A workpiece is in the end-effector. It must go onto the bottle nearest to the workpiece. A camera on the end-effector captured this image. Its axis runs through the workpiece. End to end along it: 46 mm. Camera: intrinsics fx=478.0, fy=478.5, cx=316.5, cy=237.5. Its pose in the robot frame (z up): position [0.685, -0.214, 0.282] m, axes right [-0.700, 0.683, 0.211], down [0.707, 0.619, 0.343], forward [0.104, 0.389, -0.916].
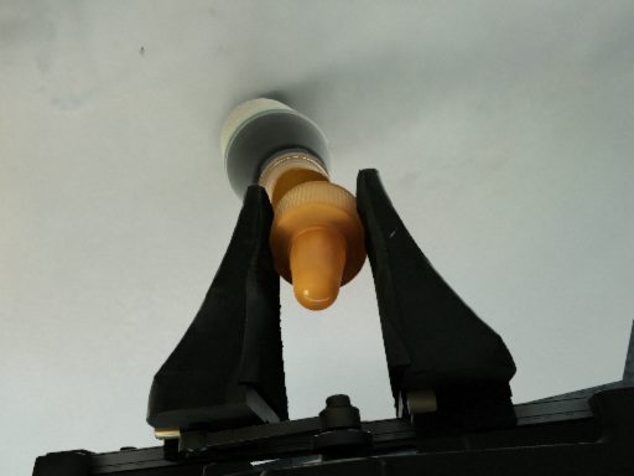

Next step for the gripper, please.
Swing the workpiece's rear end 13 degrees right and 4 degrees up in the image, pivoting on its leading end. Then guide it straight on.

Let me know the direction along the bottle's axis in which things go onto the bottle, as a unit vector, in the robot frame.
[0.00, 0.00, -1.00]

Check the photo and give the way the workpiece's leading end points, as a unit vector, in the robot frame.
[-0.22, 0.11, -0.97]

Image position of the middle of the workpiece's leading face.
[319, 224]

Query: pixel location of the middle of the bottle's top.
[303, 200]

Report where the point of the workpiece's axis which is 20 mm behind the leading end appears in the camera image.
[317, 251]

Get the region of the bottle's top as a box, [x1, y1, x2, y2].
[271, 169, 335, 231]

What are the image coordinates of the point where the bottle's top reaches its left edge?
[271, 202]

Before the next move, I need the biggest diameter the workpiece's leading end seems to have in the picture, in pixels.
93

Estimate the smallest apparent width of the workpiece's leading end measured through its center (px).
85

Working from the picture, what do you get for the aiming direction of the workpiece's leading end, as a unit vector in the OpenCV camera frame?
[0.02, -0.42, 0.91]

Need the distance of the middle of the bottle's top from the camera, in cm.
18.7 cm

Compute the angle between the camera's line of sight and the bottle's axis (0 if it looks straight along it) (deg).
19

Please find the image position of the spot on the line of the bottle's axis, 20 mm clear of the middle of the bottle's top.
[314, 216]

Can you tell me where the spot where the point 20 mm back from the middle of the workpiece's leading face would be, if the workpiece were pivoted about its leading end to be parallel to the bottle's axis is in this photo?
[333, 246]
